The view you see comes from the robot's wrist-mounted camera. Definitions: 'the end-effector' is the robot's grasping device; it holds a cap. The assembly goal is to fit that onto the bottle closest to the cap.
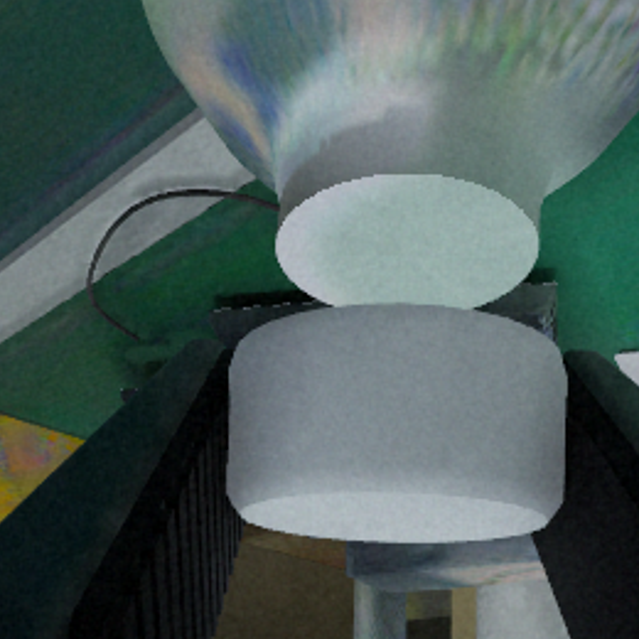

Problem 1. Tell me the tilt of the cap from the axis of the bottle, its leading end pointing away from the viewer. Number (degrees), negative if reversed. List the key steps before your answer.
Leading end at (396, 366)
10 mm back along its center line: (394, 456)
If it were straight, that would be at (394, 453)
The difference has a component of 3.5 px away from the viewer
At about 3.17 px/mm, that's 3.5 / 3.17 = 1.1 mm
Its rear end leans asin(1.1 / 10) = 6° that way, so its leading end points toward the viewer
Answer: -6
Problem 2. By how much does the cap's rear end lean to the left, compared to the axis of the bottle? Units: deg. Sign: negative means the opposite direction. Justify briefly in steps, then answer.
Leading end at (396, 366)
10 mm back along its center line: (394, 456)
If it were straight, that would be at (394, 453)
The difference has a component of 0.1 px to the left
At about 9.45 px/mm, that's 0.1 / 9.45 = 0.0 mm
Its rear end leans asin(0.0 / 10) = 0° that way
Answer: 0
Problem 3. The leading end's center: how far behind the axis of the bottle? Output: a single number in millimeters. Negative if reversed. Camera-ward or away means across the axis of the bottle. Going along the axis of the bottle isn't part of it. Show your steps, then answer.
Leading end at (396, 366), bottle at (405, 255)
Gap along the axis ≈ 14.9 mm
Pushed straight on, it lands at (399, 245)
Its miss has a component of 9.7 px toward the viewer
Scale that way ≈ 4.84 px/mm
Offset = 9.7 / 4.84 = 2.0 mm
Answer: -2.0
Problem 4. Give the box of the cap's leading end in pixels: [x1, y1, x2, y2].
[230, 301, 564, 412]
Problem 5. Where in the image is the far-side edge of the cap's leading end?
(395, 412)
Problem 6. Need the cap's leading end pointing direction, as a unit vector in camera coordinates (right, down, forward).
[0.03, -0.98, 0.17]
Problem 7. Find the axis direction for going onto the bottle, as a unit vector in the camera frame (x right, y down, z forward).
[0.04, -0.96, 0.28]
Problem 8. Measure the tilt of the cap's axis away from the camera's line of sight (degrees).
71
